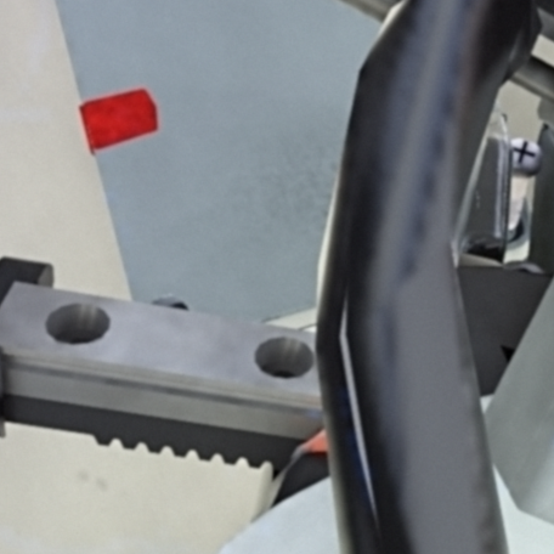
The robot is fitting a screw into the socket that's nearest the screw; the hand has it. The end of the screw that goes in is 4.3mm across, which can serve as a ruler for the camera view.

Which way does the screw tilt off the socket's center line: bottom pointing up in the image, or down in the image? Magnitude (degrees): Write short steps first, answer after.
Bottom at [505, 221]
20 mm back along its center line: [519, 164]
If it were straight, that would be at [509, 203]
The difference has a component of 40.4 px up in the image
At about 5.91 px/mm, that's 40.4 / 5.91 = 6.8 mm
Its top leans asin(6.8 / 20) = 20° that way, so its bottom points down in the image
Answer: down, 20°
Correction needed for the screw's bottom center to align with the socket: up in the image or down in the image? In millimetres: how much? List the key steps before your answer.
Bottom at [505, 221], socket at [504, 221]
Gap along the axis ≈ 2.6 mm
Pushed straight in, it lands at [505, 224]
Its miss has a component of 2.4 px down in the image
Scale that way ≈ 5.34 px/mm
Offset = 2.4 / 5.34 = 0.4 mm
Answer: up, 0.4 mm
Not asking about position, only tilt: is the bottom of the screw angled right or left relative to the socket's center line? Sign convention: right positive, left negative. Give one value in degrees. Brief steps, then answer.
Bottom at [505, 221]
20 mm back along its center line: [519, 164]
If it were straight, that would be at [509, 203]
The difference has a component of 10.9 px right
At about 6.01 px/mm, that's 10.9 / 6.01 = 1.8 mm
Its top leans asin(1.8 / 20) = 5° that way, so its bottom points left
Answer: -5
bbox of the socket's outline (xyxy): [483, 199, 526, 243]
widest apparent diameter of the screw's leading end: 23 px
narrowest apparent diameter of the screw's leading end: 20 px
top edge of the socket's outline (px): [505, 199]
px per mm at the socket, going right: 5.4
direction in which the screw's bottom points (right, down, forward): [-0.15, 0.48, 0.87]
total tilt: 21°
